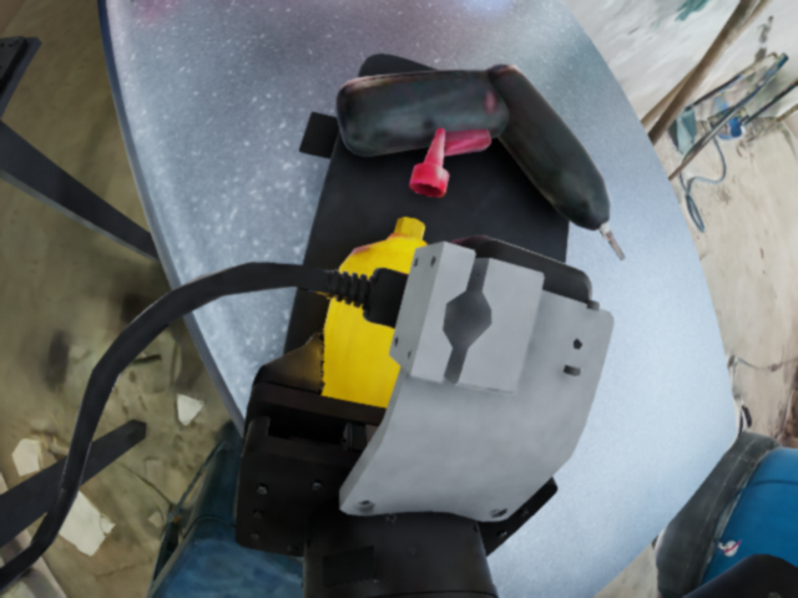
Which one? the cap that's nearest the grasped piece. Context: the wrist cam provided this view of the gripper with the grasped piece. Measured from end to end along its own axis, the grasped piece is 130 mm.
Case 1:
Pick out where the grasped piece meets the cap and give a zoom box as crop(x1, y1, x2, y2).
crop(340, 150, 470, 280)
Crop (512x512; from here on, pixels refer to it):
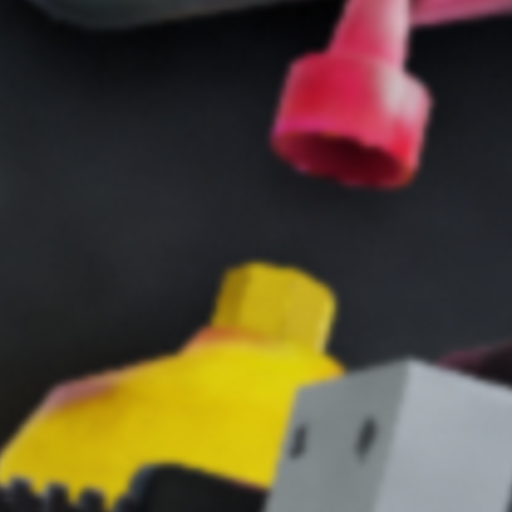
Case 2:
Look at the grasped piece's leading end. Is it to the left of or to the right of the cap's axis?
left
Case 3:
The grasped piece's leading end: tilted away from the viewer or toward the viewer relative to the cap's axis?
away
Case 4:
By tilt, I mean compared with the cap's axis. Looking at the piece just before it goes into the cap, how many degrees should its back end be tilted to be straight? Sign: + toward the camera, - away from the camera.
-8°
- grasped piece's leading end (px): [280, 289]
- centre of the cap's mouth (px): [342, 158]
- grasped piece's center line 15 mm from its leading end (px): [254, 390]
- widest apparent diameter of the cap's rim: 125 px
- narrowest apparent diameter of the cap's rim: 41 px
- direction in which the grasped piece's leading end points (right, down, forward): [0.24, -0.95, 0.20]
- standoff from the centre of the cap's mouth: 19.3 mm
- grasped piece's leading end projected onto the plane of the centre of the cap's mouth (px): [315, 161]
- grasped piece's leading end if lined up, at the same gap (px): [307, 289]
